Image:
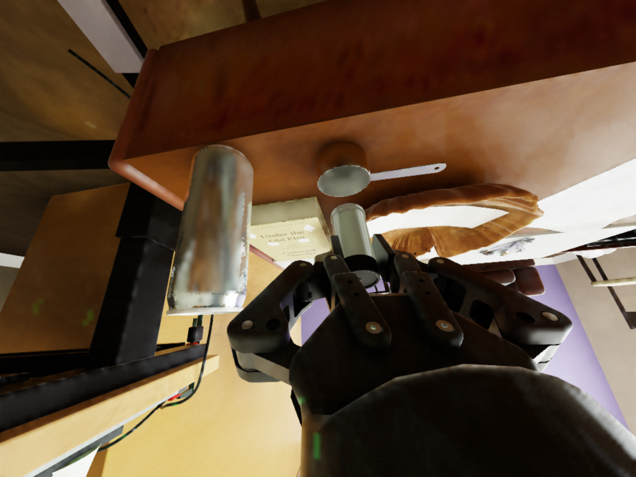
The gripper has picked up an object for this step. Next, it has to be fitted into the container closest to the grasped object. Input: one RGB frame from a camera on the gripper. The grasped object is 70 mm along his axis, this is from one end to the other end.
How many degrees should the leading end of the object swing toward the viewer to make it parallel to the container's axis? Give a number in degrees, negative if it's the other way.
20
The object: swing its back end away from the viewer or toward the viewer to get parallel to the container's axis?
away
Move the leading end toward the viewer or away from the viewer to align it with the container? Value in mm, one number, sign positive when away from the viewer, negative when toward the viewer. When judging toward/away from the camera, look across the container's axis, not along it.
0
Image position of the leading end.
(347, 216)
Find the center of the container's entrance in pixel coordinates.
(343, 182)
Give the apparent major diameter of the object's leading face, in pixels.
35 px
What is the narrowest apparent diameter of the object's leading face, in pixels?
24 px
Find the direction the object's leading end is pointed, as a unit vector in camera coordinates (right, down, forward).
[-0.03, -0.76, 0.65]
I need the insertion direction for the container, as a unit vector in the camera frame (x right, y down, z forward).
[-0.06, -0.94, 0.35]
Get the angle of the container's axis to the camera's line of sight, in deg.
56 deg
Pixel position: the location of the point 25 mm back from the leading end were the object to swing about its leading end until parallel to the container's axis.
(350, 240)
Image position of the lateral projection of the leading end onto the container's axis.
(347, 216)
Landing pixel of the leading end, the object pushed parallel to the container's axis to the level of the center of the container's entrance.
(343, 182)
